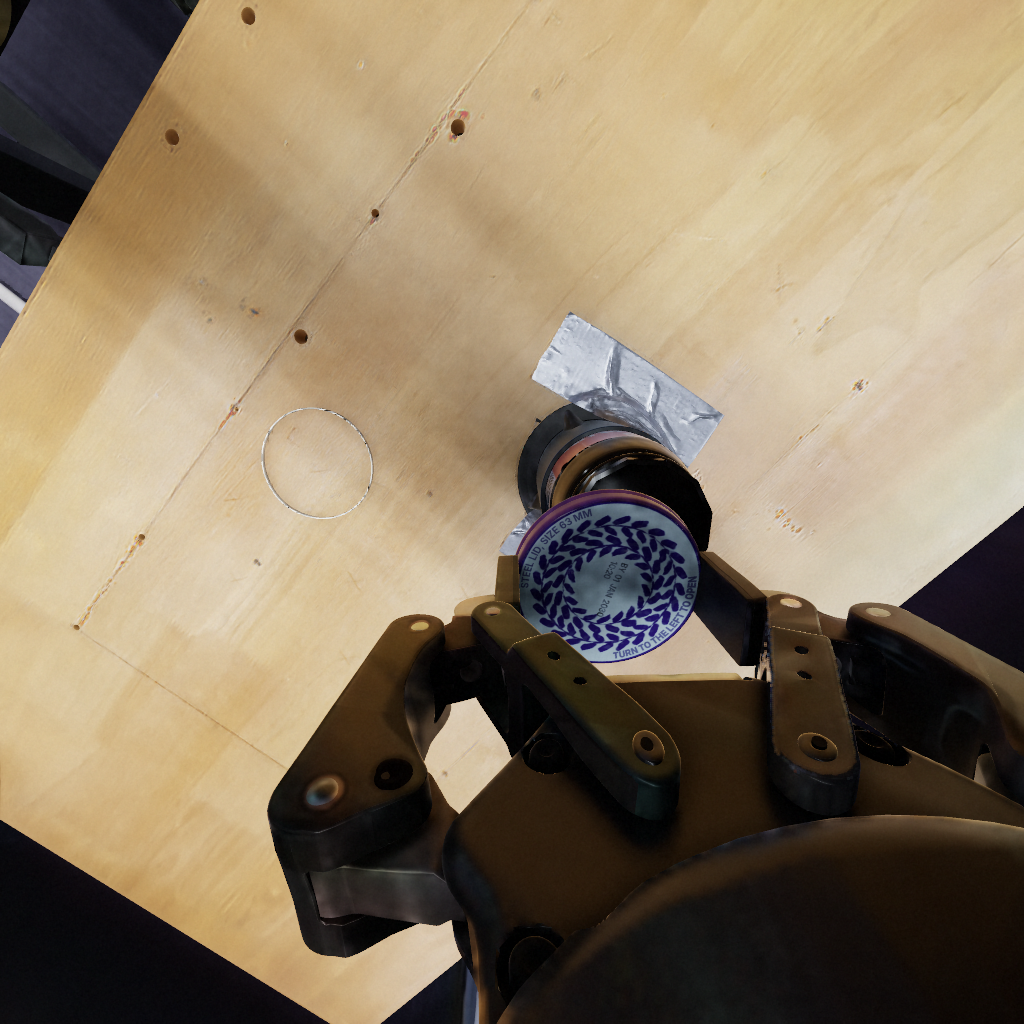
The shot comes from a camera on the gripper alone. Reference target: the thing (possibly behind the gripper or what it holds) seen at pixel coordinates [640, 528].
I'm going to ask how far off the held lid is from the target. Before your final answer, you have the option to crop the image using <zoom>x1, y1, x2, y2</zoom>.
<zoom>360, 390, 760, 790</zoom>
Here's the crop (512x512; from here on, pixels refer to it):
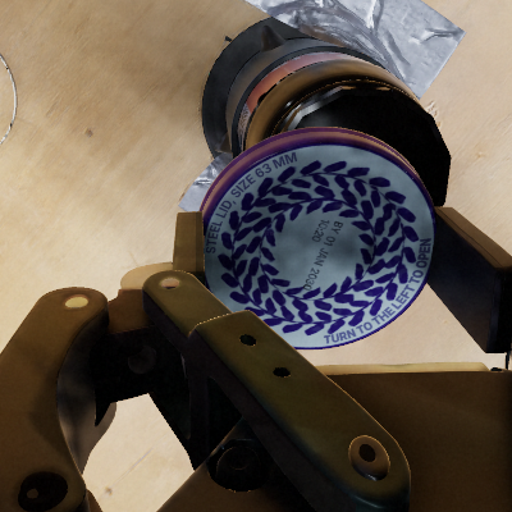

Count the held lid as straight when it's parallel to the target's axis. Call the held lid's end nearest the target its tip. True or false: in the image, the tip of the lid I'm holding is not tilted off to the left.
False

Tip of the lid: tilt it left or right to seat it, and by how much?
Right by 2°

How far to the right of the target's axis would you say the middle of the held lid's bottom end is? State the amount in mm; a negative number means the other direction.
-19.6

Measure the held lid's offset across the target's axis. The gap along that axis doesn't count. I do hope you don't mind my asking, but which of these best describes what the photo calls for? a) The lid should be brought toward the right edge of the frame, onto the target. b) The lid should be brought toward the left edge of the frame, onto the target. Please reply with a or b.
a

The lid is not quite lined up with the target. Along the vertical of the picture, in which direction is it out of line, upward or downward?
Downward

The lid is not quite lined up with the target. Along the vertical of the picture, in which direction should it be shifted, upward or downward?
Upward

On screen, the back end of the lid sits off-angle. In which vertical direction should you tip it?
Up

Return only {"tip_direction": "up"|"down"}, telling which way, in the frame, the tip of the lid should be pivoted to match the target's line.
{"tip_direction": "down"}

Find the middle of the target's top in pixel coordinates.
(359, 177)

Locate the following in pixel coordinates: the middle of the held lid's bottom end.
(312, 238)

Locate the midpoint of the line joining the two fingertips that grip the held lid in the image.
(308, 234)

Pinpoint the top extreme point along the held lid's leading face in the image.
(321, 125)

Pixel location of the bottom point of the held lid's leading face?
(304, 335)

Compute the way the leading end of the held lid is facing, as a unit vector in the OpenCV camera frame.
[-0.01, -0.36, 0.93]

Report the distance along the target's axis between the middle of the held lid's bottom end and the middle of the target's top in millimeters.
29.1 mm

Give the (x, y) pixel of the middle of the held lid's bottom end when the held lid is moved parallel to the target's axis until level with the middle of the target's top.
(297, 205)
